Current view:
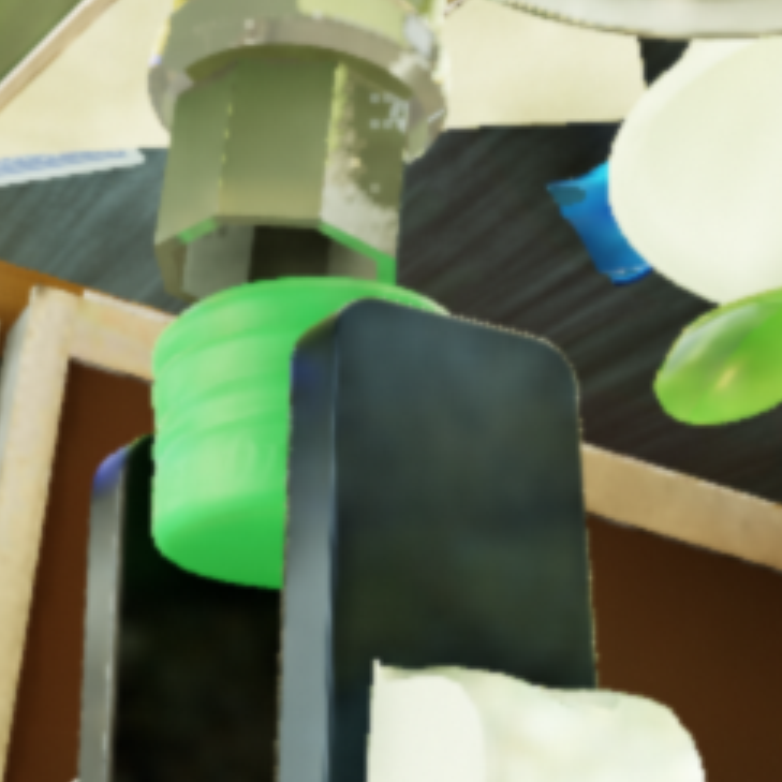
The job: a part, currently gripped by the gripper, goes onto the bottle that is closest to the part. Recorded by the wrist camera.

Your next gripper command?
Tilt the part's back end 6° to the left and 3° nearer to the camera, pivoting on its leading end. Shift the part 3.4 mm to the left and 2.4 mm nearer to the camera. Then push it straight on.
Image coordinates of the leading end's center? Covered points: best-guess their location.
(311, 336)
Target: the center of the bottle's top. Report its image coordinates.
(275, 276)
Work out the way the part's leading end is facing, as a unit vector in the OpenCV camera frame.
[0.03, -0.93, 0.37]
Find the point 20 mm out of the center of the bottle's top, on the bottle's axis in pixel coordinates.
(248, 506)
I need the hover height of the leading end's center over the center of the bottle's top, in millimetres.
3.8 mm
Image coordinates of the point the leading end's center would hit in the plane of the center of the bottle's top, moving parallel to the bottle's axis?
(315, 294)
